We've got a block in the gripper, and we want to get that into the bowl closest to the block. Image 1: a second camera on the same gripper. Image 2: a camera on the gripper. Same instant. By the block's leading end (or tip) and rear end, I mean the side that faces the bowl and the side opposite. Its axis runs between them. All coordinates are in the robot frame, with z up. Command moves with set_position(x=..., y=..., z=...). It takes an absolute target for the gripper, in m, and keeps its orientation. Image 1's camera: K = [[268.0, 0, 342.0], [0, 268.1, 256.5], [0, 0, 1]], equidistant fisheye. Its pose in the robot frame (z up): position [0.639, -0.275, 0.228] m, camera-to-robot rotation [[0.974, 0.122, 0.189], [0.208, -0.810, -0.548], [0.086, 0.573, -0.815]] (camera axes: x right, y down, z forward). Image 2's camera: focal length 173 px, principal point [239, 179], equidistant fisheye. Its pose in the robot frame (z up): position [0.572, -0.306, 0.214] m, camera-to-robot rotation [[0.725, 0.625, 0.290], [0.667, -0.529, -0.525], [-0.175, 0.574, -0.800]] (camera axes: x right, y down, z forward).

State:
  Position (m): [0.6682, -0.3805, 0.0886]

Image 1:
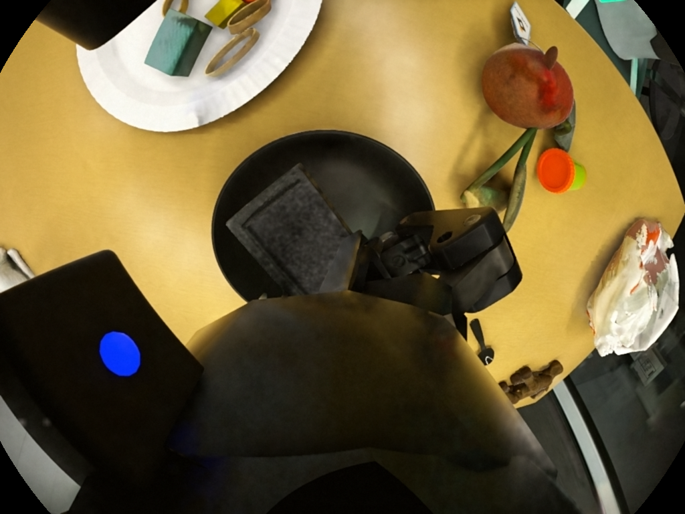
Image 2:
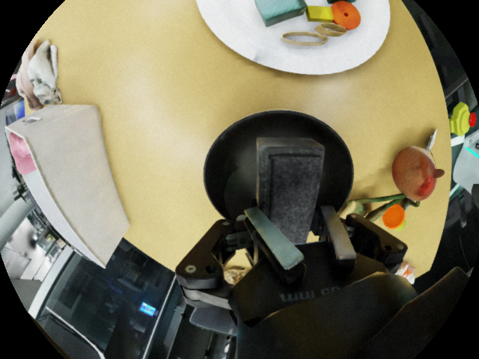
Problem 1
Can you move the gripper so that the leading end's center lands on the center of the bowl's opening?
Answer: set_position(x=0.6676, y=-0.3826, z=0.0723)
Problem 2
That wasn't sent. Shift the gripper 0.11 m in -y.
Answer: set_position(x=0.6682, y=-0.4905, z=0.0886)
